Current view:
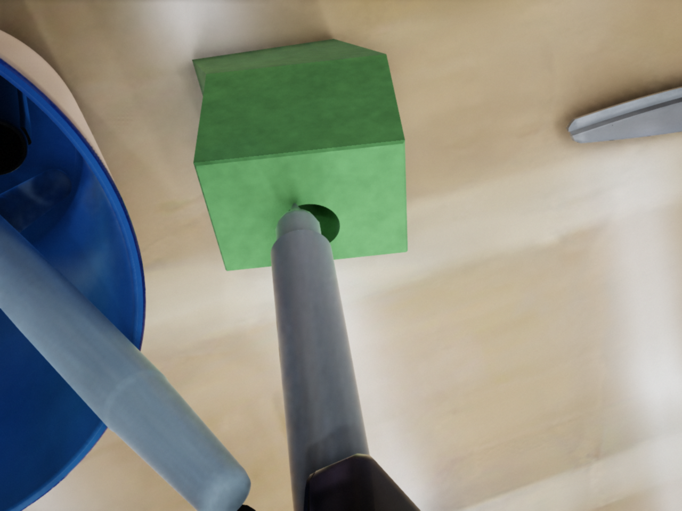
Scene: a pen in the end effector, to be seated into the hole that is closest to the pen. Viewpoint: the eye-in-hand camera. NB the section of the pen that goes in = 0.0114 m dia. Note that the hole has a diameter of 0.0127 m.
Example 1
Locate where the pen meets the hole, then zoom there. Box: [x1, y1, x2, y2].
[100, 70, 390, 360]
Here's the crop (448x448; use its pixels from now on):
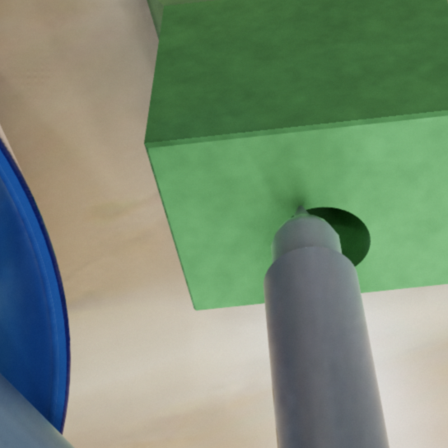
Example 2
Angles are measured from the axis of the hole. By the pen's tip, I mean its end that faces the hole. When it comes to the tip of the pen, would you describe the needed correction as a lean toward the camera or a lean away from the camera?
Toward
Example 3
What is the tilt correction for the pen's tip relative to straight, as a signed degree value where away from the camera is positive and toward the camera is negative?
-4°
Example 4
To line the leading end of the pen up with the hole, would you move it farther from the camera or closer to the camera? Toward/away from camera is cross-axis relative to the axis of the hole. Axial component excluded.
Farther
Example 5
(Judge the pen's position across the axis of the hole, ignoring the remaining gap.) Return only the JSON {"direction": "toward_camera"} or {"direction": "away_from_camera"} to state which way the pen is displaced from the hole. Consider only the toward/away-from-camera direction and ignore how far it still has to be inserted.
{"direction": "toward_camera"}
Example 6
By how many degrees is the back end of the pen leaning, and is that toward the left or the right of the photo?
4°, toward the right.
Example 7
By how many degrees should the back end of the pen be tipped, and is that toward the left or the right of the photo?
4°, toward the left.
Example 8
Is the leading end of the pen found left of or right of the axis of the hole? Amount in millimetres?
2.9 mm left
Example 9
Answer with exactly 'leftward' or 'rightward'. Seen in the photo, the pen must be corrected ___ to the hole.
rightward
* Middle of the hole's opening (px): (323, 242)
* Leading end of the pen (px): (300, 208)
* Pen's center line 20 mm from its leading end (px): (314, 310)
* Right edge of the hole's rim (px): (370, 241)
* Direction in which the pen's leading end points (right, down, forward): [-0.13, -0.66, 0.74]
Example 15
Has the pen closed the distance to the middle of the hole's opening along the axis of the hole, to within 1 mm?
Yes
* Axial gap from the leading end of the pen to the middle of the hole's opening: 0.2 mm
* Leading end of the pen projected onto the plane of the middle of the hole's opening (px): (300, 207)
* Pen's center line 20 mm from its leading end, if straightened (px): (303, 319)
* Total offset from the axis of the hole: 7.1 mm
